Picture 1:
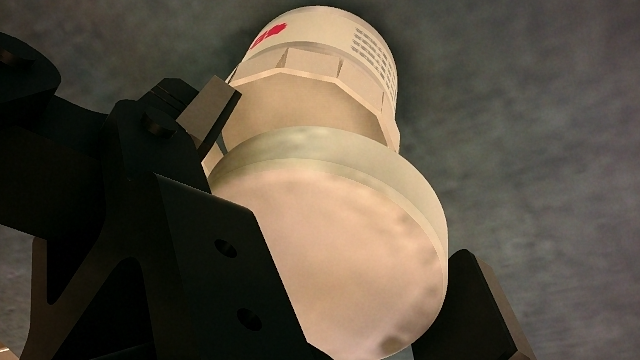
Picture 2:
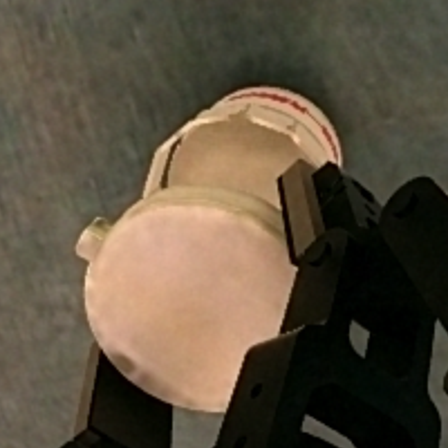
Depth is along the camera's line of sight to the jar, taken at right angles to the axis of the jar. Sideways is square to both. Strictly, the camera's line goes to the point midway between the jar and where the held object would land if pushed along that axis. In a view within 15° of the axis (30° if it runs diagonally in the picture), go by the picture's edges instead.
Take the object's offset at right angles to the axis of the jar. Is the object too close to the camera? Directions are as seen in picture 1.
Yes.
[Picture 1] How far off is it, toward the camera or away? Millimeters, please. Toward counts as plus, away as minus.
+3.4 mm
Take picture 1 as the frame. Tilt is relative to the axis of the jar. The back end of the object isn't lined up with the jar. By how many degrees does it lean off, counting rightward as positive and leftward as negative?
-1.6°
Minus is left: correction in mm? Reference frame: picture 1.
-9.7 mm
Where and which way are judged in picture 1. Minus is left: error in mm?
9.7 mm
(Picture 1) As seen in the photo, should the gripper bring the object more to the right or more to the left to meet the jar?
It should bring it more to the left.
